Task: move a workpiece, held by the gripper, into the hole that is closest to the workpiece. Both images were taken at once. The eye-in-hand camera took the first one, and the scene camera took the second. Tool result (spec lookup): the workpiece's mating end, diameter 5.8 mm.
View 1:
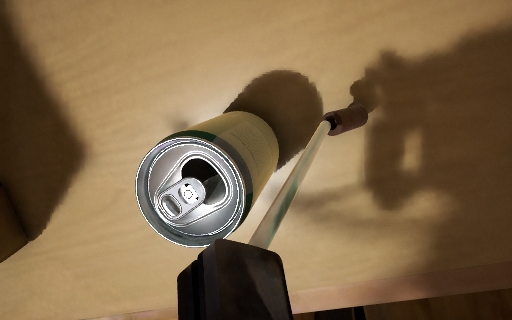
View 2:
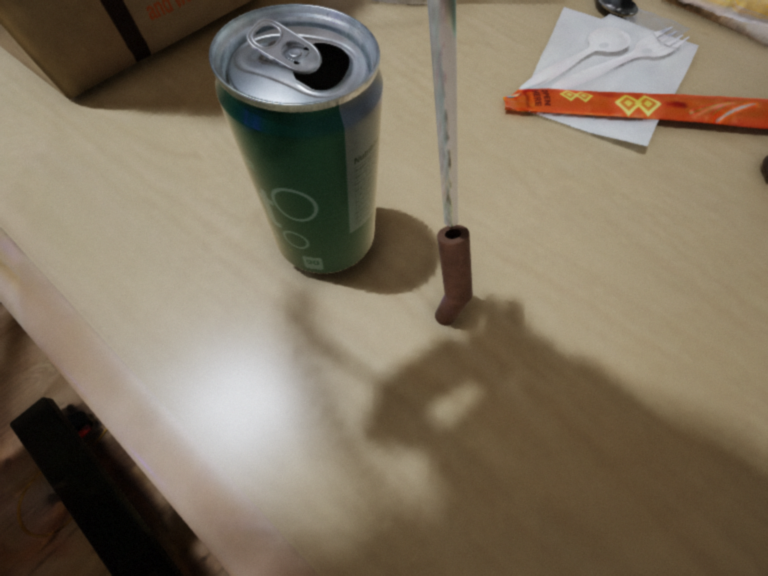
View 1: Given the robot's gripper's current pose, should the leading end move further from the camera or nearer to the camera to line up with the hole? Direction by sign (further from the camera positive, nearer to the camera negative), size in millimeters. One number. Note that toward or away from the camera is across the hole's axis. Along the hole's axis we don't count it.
-0.3

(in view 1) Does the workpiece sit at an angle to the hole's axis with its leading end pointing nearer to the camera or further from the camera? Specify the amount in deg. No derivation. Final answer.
12 deg further

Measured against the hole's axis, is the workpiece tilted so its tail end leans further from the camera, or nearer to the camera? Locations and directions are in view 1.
Nearer
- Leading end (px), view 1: (325, 125)
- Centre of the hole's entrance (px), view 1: (331, 124)
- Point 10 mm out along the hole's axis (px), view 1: (322, 126)
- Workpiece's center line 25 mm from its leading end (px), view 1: (315, 143)
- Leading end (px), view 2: (451, 220)
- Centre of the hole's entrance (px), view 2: (453, 233)
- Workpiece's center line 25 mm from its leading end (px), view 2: (449, 174)
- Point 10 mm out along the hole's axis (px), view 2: (451, 212)
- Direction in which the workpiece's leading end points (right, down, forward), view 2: [0.20, 0.44, 0.88]
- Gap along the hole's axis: 6.4 mm
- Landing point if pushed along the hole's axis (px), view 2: (452, 233)
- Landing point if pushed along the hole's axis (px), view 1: (331, 124)
